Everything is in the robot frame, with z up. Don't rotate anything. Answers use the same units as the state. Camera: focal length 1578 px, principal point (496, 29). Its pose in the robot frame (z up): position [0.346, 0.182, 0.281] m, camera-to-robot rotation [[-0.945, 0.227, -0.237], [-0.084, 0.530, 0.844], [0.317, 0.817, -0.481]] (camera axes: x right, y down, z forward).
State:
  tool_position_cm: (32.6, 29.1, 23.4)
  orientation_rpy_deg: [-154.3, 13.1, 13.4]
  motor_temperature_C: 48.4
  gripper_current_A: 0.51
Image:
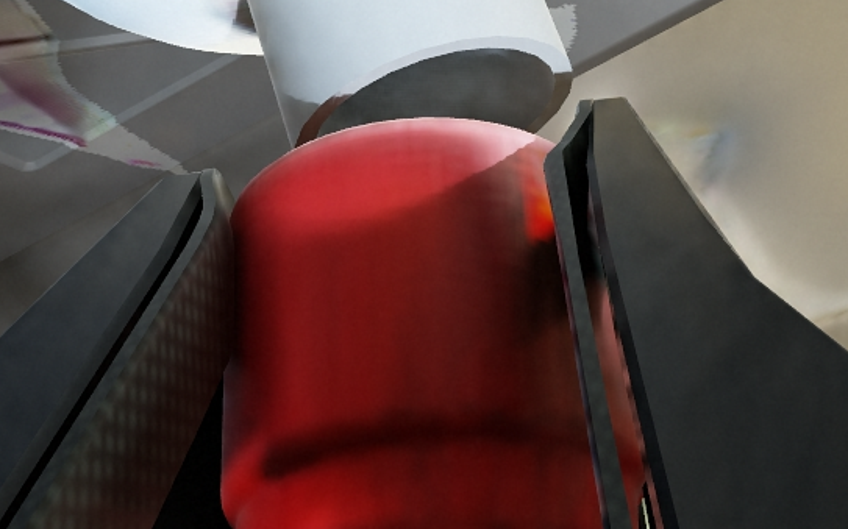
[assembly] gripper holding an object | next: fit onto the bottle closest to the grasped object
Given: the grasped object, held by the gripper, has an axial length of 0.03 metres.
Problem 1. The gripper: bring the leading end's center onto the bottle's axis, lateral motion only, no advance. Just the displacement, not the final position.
(-0.4, 0.0, 0.0)
